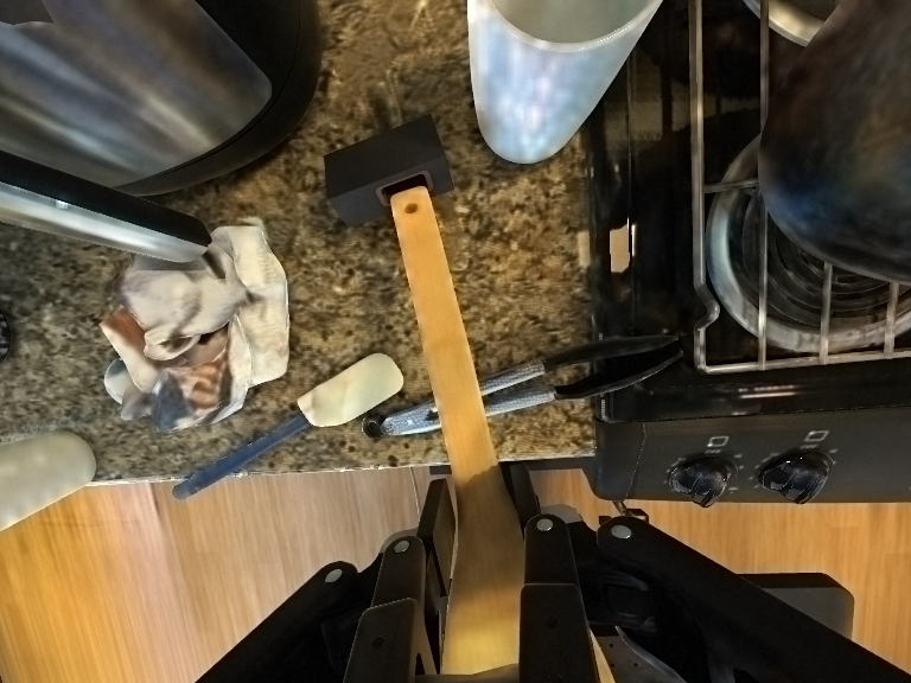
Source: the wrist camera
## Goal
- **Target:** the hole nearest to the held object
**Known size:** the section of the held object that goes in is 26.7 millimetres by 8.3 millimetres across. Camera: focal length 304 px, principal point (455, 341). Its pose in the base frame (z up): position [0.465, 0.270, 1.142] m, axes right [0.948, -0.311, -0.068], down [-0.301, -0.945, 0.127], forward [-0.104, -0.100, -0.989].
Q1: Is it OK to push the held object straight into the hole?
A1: No. Roll the held object 2° anticlockwise, as seen from its tail end. Then slide it straight in.

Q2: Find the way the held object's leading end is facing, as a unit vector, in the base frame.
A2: [0.01, 0.87, -0.50]

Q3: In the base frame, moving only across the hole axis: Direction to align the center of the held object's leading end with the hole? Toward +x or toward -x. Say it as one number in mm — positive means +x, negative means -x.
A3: -1.6

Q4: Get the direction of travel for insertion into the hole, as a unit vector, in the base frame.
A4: [0.00, 0.86, -0.52]

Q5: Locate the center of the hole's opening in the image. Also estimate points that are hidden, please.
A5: (405, 189)

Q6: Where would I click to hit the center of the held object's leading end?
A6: (408, 193)

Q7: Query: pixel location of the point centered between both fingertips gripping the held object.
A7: (482, 493)

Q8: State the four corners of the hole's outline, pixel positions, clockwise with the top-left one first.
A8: (379, 189), (423, 172), (429, 189), (387, 205)

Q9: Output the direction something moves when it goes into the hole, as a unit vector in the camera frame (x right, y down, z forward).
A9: [-0.23, -0.87, 0.43]

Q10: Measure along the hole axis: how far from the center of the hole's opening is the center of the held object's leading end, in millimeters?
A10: 4.2 mm

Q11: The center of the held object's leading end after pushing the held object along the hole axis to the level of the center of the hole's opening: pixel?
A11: (407, 189)
